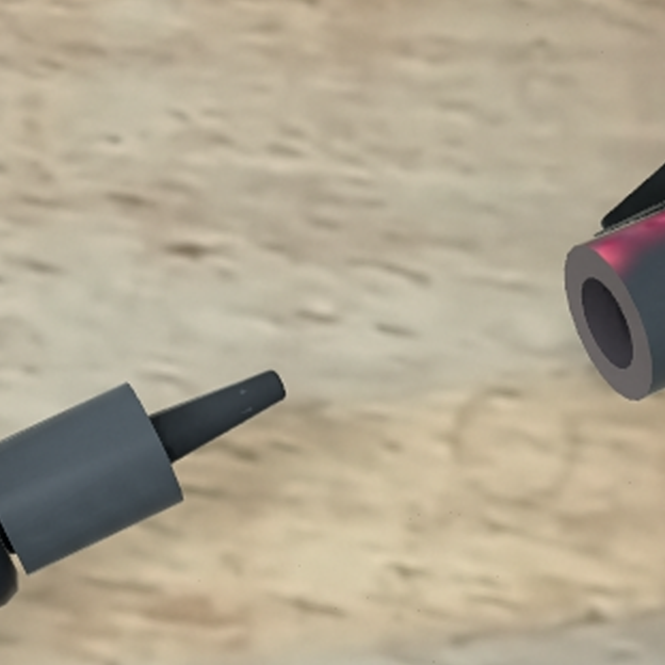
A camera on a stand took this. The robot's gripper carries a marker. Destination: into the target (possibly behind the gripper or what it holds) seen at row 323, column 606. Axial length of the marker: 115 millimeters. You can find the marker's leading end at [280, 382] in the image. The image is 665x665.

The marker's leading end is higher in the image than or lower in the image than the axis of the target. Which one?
Higher

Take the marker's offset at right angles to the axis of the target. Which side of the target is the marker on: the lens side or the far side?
the far side

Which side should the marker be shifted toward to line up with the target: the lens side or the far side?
the lens side

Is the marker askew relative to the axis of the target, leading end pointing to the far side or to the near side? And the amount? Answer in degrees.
Near side, 3.9°

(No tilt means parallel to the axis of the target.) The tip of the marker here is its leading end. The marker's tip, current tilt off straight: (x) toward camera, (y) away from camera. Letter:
x
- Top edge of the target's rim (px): [587, 277]
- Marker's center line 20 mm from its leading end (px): [76, 479]
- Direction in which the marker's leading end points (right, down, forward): [0.89, -0.43, 0.17]
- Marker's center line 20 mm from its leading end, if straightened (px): [72, 469]
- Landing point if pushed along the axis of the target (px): [569, 262]
